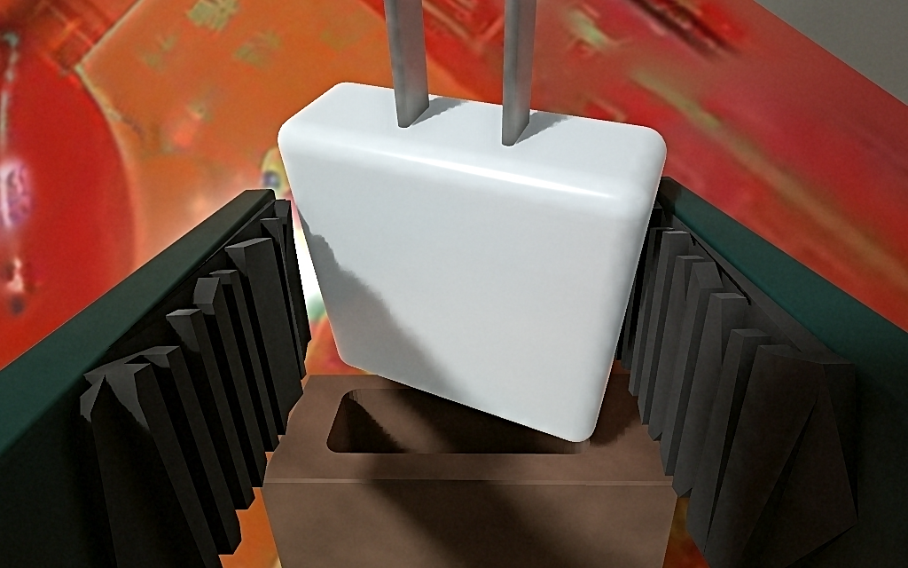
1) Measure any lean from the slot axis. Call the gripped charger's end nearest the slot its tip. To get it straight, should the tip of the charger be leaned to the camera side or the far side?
Lean it 16° to the camera side.

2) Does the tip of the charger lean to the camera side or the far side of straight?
It leans to the far side, by 16°.

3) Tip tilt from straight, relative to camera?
16° away from the camera.

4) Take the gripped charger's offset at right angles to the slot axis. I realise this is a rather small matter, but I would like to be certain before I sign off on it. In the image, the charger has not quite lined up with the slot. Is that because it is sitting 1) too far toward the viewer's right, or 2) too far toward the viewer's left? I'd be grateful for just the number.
1

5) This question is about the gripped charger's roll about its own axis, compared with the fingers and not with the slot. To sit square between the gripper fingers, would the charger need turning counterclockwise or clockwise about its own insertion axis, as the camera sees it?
Counterclockwise

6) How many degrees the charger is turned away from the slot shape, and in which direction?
22° clockwise
